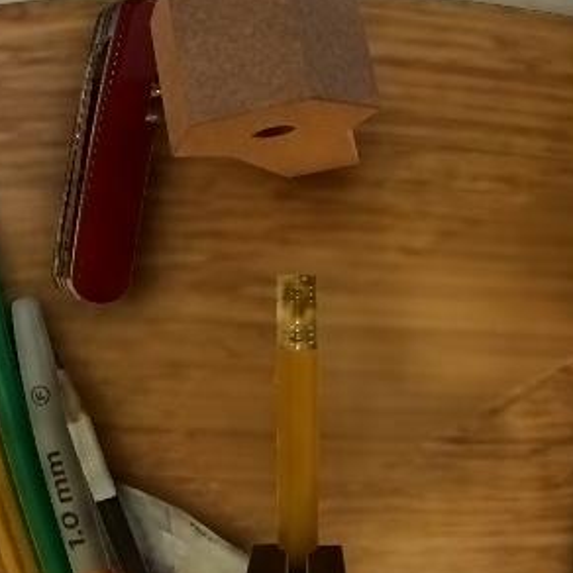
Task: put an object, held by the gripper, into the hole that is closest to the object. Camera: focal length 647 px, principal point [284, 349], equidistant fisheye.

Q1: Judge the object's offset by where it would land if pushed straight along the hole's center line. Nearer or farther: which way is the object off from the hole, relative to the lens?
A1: Nearer
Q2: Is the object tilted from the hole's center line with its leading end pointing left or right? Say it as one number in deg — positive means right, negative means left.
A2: 10.1
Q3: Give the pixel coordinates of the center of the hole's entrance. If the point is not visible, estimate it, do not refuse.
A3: [273, 132]
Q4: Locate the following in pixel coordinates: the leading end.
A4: [297, 275]
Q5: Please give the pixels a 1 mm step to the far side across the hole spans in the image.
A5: 1.1
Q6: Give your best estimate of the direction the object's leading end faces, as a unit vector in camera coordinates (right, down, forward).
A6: [-0.01, -1.00, -0.09]
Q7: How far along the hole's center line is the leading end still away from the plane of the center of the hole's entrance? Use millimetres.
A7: 27.7 mm
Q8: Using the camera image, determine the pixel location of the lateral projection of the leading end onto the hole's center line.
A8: [300, 274]
